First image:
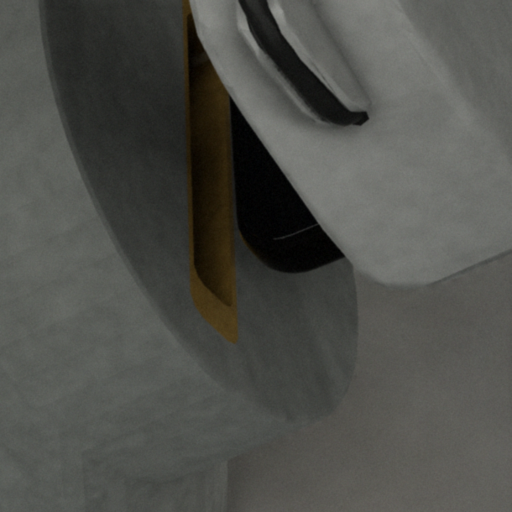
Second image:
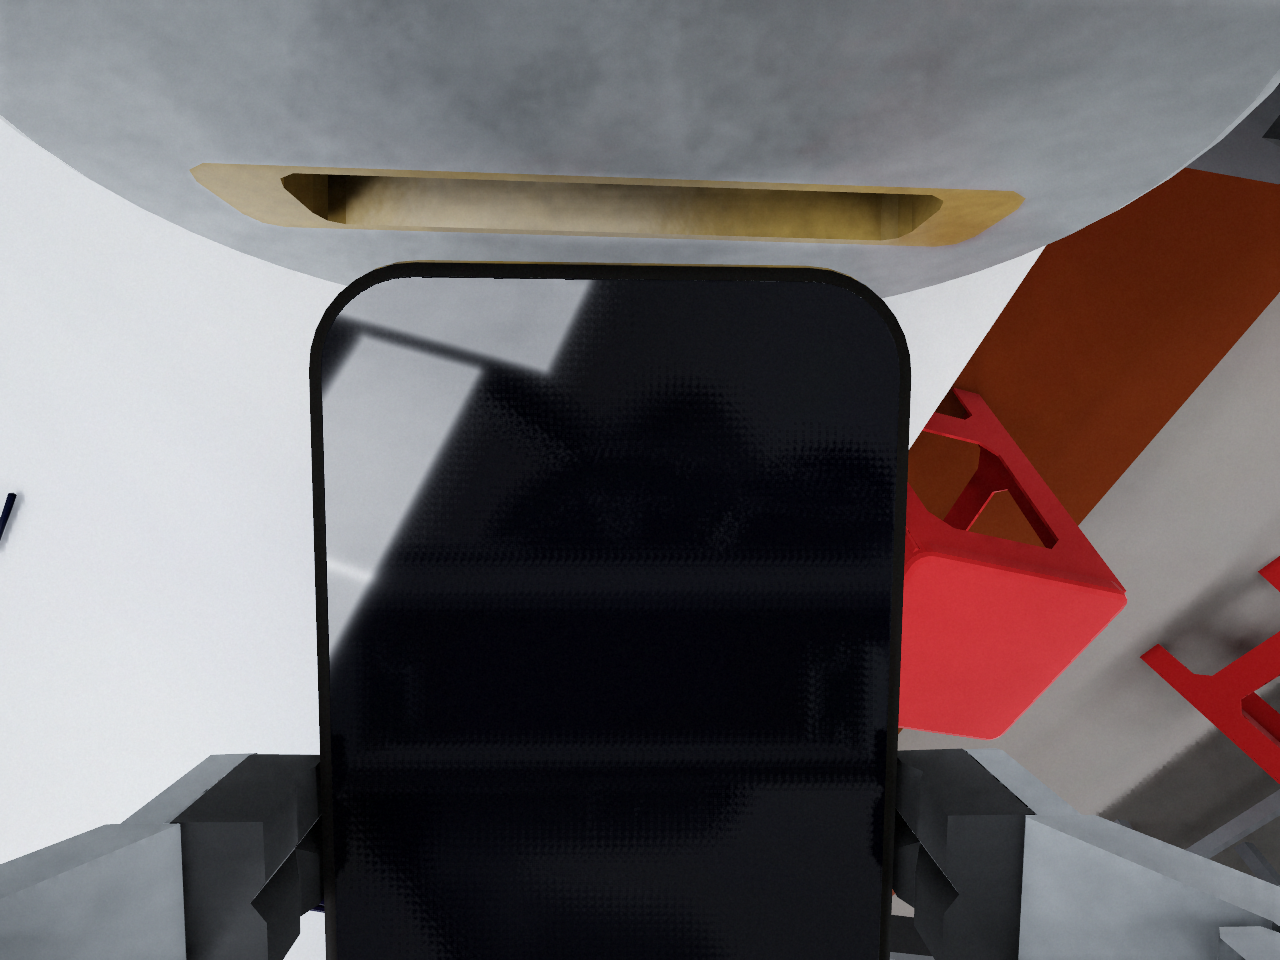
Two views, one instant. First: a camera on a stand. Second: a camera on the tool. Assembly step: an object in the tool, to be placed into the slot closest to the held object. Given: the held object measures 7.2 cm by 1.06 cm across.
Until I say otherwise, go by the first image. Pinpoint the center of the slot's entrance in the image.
x=209, y=155

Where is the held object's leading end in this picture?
x=239, y=148

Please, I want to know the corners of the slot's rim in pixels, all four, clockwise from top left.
x=186, y=6, x=222, y=44, x=232, y=312, x=194, y=275

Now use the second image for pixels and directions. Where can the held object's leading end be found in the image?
x=615, y=268

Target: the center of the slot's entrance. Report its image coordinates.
x=619, y=210

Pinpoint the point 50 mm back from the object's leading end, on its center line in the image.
x=613, y=667

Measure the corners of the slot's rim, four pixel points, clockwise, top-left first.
x=265, y=172, x=956, y=195, x=899, y=241, x=325, y=223

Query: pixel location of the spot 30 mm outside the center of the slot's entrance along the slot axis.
x=616, y=460

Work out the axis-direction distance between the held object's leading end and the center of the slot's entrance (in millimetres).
6.4 mm

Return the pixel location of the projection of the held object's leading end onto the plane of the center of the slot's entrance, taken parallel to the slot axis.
x=615, y=215

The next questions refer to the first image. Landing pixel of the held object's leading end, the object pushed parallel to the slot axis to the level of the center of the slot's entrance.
x=213, y=160

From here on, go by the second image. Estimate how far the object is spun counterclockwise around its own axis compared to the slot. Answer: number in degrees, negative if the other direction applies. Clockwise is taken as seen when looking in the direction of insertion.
1

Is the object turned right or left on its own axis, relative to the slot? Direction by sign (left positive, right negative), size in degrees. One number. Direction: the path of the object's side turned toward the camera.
1

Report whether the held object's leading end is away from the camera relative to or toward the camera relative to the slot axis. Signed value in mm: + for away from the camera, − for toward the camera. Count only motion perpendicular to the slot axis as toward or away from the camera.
1.5

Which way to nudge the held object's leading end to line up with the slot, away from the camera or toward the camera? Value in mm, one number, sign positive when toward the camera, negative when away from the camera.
1.5

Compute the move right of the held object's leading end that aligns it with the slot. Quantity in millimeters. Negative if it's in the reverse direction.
0.5

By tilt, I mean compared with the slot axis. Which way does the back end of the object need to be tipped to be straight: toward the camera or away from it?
The back end needs to be tipped toward the camera.

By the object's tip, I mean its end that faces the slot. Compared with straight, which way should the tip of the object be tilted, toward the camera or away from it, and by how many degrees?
Away from the camera, 3°

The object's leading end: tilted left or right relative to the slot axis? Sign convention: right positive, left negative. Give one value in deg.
0
